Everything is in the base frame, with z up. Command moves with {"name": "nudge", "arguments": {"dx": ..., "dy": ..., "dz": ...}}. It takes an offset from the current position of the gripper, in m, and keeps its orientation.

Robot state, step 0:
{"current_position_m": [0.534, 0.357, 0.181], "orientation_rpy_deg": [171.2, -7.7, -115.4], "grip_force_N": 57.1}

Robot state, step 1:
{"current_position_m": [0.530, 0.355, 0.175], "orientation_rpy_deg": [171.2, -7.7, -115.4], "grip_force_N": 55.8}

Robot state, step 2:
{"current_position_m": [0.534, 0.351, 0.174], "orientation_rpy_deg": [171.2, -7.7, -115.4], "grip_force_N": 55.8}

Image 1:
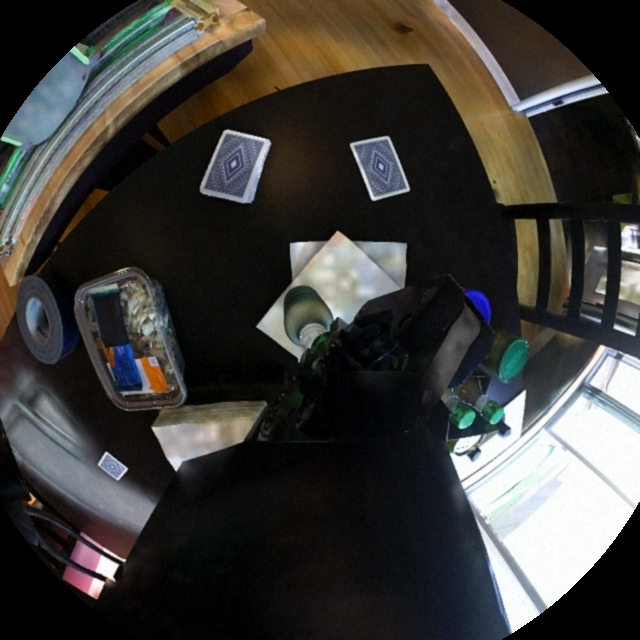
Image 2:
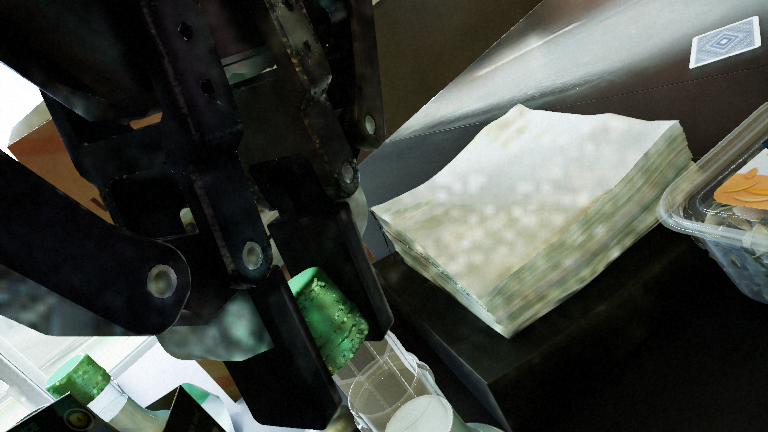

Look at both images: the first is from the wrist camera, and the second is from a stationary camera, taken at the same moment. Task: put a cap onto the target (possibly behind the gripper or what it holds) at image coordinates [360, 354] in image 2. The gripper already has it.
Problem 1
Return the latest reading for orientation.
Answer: [171.2, -7.7, -115.4]

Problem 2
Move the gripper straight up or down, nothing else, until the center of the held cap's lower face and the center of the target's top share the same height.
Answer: {"name": "nudge", "arguments": {"dx": 0.000, "dy": 0.000, "dz": -0.009}}
